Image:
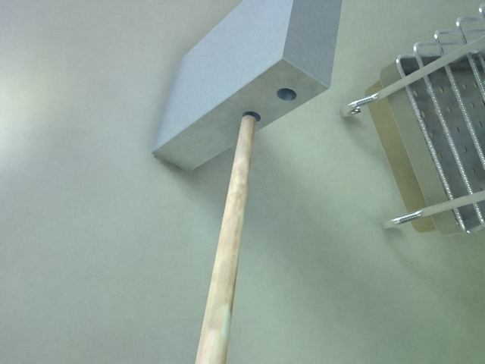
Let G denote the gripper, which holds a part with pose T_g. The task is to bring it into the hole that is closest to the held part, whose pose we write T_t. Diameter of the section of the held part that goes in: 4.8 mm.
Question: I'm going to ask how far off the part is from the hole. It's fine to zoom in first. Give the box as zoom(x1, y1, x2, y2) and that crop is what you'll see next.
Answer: zoom(190, 80, 300, 190)
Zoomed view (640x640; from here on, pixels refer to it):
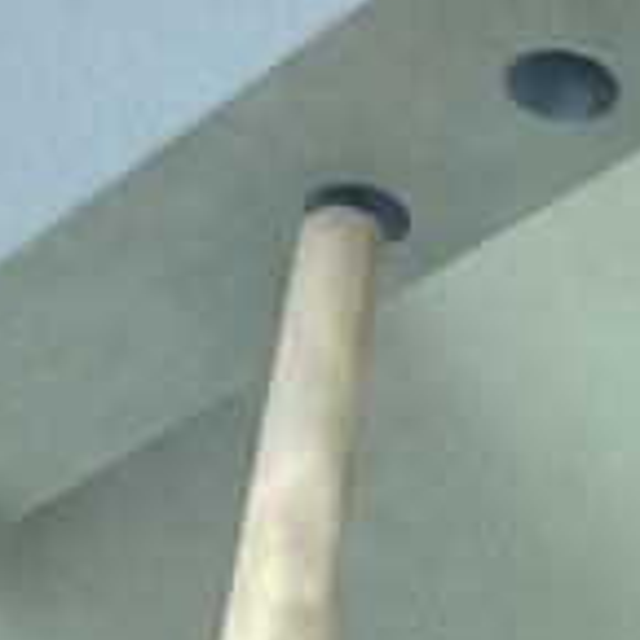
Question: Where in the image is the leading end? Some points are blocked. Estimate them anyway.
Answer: [343, 232]
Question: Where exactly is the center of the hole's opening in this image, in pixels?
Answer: [358, 214]
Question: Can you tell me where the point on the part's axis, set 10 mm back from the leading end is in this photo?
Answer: [320, 381]
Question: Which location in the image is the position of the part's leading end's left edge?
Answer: [301, 225]
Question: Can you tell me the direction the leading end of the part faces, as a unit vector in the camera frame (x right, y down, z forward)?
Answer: [0.12, -0.79, 0.60]
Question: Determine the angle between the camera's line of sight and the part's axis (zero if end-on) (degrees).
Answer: 47°
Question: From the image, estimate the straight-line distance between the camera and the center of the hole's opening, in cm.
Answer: 16.5 cm
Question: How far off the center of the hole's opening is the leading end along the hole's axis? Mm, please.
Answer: 3 mm
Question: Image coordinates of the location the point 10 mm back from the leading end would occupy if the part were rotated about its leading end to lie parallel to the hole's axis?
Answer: [307, 400]
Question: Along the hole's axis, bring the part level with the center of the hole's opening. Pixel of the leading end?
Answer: [352, 190]
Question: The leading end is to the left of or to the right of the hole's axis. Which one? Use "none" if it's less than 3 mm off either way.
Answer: none
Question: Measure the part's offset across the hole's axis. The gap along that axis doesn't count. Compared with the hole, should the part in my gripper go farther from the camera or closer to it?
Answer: It should go farther from the camera.
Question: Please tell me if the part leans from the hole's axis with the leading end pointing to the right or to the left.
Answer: left
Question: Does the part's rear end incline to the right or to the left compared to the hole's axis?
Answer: right
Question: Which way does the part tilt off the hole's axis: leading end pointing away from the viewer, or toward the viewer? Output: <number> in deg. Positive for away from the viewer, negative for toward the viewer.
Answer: 10
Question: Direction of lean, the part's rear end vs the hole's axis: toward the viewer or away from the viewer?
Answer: toward
